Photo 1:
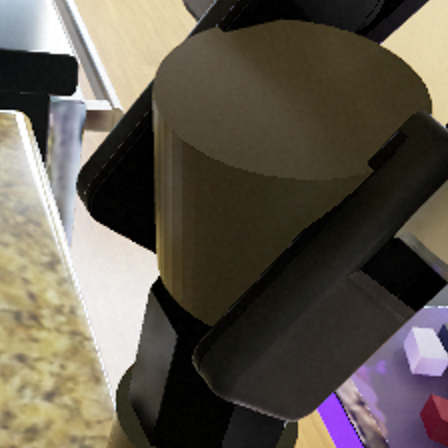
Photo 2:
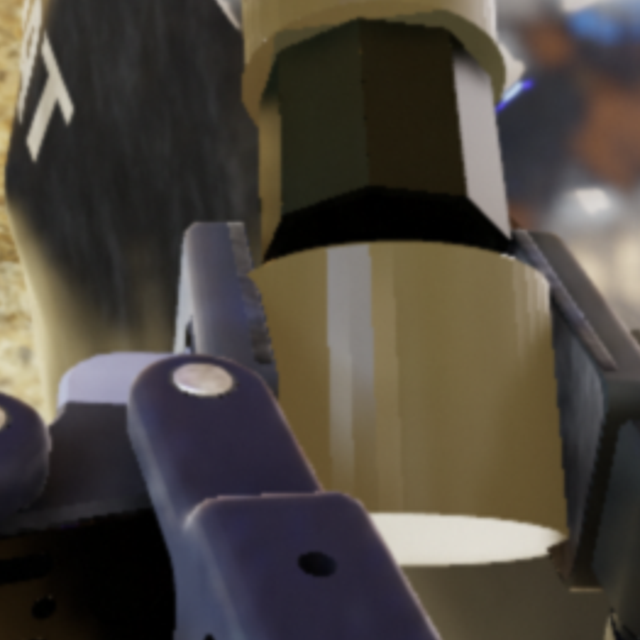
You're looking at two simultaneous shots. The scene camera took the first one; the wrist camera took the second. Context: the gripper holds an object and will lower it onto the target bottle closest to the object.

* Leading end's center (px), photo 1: [271, 259]
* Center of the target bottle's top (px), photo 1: [242, 302]
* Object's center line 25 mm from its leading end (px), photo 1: [293, 95]
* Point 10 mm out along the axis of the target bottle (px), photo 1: [260, 245]
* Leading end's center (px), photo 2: [387, 290]
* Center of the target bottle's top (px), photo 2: [384, 253]
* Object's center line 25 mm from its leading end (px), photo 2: [397, 536]
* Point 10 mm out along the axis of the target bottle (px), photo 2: [390, 335]
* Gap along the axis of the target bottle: 6.6 mm
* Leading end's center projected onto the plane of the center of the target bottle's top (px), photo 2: [384, 236]
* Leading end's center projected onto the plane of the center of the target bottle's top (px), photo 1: [259, 295]
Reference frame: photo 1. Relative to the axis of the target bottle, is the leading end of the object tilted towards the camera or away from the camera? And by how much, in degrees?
Away, 9 deg
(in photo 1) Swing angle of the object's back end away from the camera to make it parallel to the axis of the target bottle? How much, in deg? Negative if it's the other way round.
9
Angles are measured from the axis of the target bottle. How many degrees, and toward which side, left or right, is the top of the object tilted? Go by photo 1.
8 degrees, left
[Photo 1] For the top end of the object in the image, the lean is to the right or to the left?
left
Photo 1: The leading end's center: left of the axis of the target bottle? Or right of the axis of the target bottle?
Right
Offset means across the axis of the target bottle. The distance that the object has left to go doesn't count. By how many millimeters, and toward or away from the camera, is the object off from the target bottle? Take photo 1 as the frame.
2.8 mm away from the camera.
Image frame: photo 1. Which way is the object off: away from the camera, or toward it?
away
